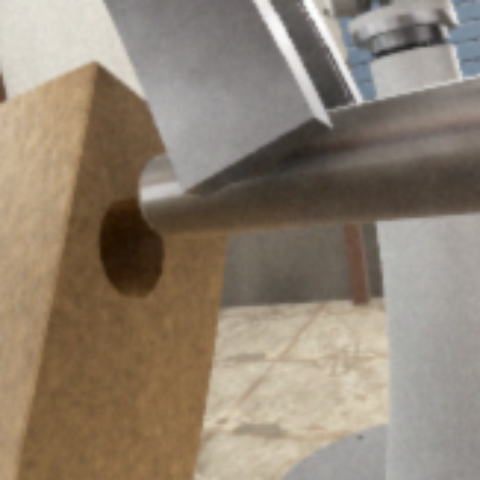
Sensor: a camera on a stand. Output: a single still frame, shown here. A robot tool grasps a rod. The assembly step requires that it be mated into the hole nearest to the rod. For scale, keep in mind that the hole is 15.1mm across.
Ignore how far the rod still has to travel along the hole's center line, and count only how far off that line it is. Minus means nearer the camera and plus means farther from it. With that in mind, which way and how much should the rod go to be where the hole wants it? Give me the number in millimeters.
+4 mm

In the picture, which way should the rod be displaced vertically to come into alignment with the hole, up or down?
Down

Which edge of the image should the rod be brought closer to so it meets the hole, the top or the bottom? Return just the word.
bottom

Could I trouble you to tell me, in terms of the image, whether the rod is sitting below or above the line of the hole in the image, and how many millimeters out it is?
Above, 6 mm
